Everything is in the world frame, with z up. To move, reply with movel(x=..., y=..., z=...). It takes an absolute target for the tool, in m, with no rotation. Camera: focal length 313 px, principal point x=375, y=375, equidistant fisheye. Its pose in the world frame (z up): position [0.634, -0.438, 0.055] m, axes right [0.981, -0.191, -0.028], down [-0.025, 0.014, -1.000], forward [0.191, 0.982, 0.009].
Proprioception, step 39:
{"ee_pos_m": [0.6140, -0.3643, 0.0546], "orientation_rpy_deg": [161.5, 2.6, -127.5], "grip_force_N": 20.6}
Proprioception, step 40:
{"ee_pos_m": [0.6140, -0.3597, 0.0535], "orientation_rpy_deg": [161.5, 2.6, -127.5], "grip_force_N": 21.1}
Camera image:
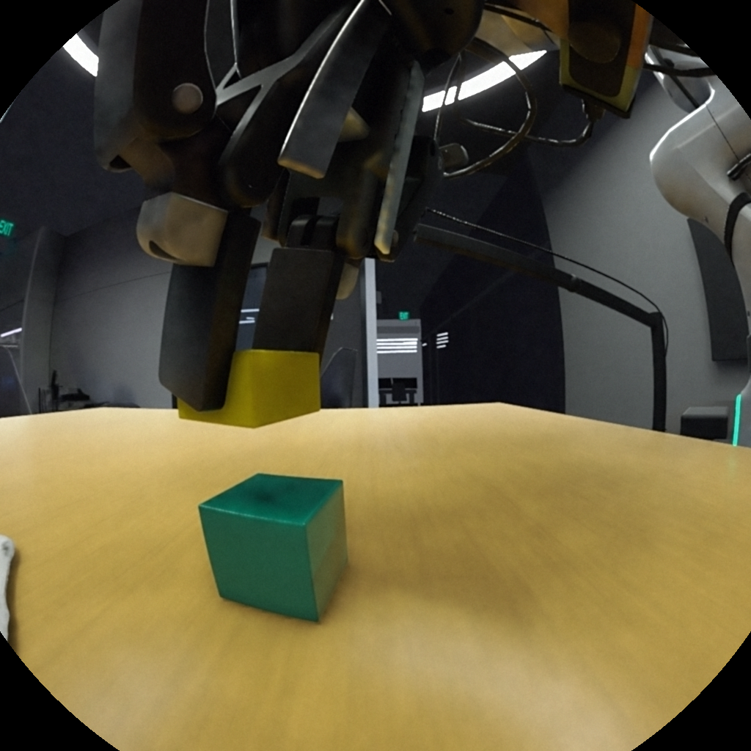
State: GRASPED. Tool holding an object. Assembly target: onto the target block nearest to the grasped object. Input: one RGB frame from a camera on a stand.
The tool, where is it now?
[0.6140, -0.3597, 0.0535]

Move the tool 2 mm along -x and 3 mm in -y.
movel(x=0.6120, y=-0.3627, z=0.0535)

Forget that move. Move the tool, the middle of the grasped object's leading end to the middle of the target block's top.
movel(x=0.6191, y=-0.3610, z=0.0343)
